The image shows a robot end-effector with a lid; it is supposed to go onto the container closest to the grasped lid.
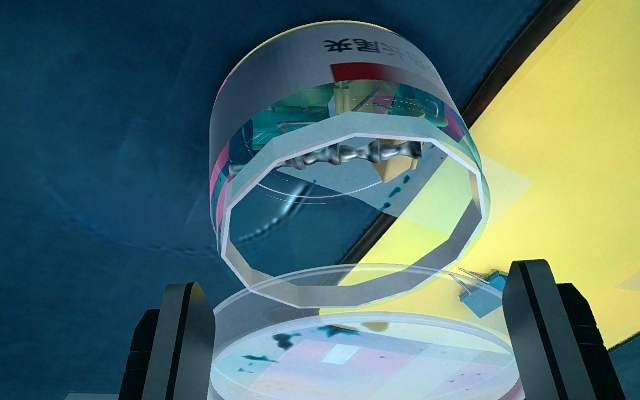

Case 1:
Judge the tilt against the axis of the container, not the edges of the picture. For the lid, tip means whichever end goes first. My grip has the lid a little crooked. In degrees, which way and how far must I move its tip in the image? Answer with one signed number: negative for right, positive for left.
8.7°

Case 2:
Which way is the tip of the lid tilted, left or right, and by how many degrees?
Right, 8.7 degrees

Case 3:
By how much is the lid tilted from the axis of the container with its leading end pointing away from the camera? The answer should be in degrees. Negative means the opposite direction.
-1.5

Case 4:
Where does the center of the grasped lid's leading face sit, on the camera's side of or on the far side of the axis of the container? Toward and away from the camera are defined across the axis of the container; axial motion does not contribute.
Far side
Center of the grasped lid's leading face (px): [361, 351]
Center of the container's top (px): [356, 236]
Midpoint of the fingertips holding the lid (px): [352, 282]
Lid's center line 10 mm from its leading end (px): [363, 382]
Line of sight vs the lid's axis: 66.0 degrees
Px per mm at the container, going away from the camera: 1.7
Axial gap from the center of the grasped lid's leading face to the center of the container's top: 37.8 mm
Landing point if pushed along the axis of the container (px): [341, 258]
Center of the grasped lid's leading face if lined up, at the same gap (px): [380, 331]
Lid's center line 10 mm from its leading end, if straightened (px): [367, 381]
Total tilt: 8.9 degrees
